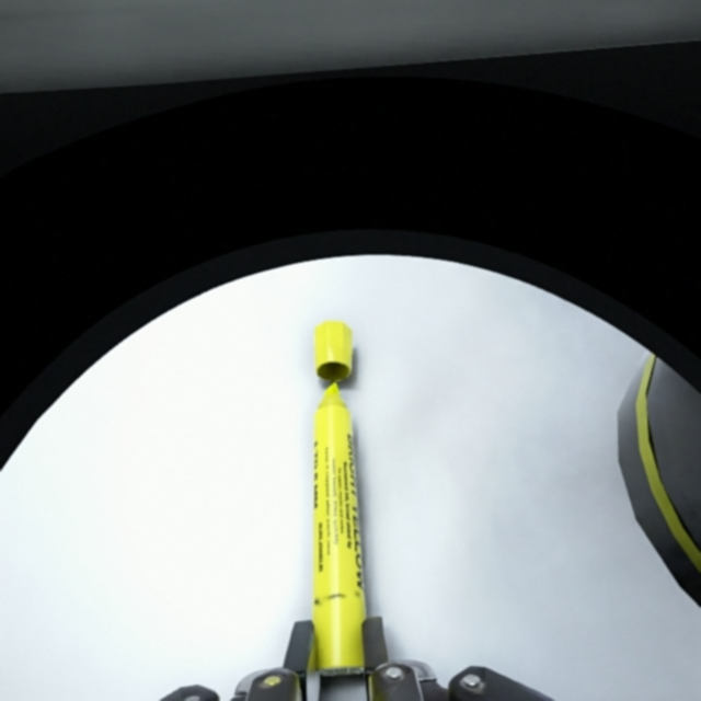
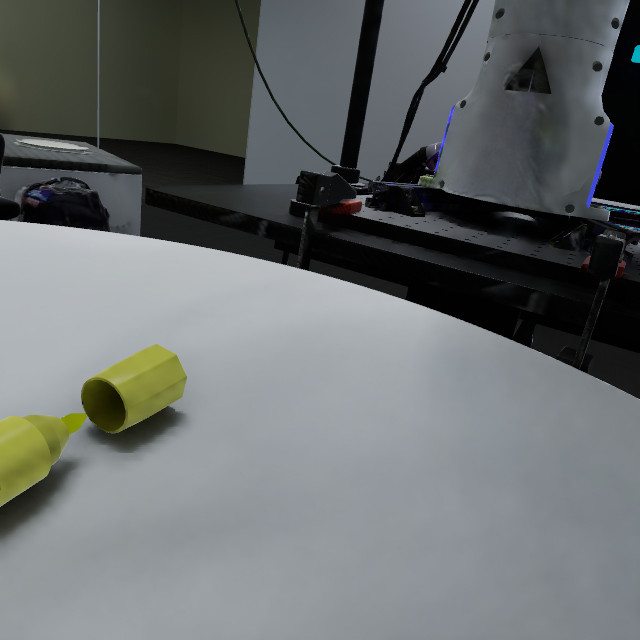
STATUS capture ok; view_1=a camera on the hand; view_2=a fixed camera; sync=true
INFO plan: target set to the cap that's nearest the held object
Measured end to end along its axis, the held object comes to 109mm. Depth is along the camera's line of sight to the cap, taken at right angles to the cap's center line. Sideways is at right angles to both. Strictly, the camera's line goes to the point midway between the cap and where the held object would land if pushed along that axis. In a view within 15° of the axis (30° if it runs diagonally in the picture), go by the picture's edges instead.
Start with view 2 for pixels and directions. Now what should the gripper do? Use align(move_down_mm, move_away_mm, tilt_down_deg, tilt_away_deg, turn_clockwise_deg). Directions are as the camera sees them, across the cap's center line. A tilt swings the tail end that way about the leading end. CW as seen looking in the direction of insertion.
align(0.2, -0.6, 0, 1, 0)
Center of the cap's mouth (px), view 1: [333, 371]
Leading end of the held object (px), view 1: [332, 384]
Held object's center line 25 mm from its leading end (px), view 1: [333, 433]
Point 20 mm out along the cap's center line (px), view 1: [333, 409]
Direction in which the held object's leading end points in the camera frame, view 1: [-0.05, -0.78, 0.62]
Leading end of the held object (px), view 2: [81, 417]
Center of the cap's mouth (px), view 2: [103, 405]
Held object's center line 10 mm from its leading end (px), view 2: [48, 435]
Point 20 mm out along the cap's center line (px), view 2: [37, 442]
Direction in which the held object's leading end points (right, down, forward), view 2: [0.36, -0.26, 0.89]
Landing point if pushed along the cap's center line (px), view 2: [102, 405]
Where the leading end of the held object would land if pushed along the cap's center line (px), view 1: [332, 372]
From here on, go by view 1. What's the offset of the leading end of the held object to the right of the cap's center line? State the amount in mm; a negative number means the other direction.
-1
